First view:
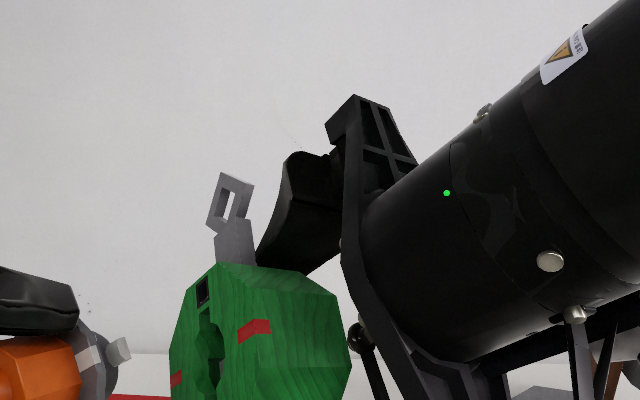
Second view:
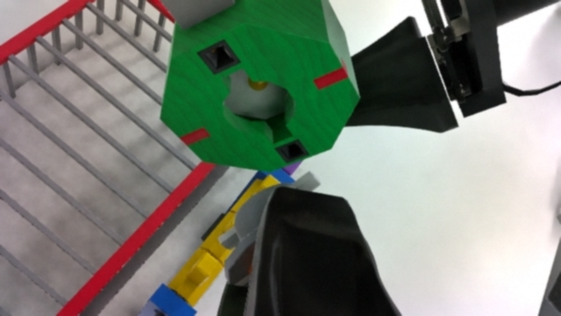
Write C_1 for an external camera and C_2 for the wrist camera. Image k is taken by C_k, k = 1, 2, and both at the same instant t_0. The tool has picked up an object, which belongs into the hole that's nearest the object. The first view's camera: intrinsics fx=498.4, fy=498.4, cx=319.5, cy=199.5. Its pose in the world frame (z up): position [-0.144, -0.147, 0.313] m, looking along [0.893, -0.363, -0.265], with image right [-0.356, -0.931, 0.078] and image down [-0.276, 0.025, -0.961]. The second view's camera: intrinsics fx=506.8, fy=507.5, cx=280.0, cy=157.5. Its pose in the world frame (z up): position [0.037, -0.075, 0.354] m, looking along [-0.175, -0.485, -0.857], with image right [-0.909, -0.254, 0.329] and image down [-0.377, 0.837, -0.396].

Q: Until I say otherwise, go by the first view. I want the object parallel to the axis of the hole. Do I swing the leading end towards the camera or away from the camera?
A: towards
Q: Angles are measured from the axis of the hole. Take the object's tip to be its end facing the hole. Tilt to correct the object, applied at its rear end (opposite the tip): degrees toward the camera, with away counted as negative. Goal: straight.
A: -23.5°
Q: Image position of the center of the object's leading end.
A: x=94, y=367
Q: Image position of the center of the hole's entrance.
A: x=207, y=358
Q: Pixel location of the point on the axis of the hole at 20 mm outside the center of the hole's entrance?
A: x=155, y=358
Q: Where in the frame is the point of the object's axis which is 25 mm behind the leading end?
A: x=18, y=389
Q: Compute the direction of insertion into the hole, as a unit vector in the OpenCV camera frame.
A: [0.77, 0.18, 0.61]
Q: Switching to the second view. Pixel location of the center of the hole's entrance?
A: x=259, y=109
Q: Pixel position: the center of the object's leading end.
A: x=265, y=204
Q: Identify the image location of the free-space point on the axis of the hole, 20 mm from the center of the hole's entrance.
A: x=261, y=151
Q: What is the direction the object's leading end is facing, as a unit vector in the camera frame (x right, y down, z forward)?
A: [-0.47, -0.75, 0.47]
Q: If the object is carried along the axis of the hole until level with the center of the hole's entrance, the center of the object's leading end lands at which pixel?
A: x=261, y=113
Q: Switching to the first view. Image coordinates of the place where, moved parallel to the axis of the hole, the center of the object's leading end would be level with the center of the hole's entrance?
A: x=208, y=364
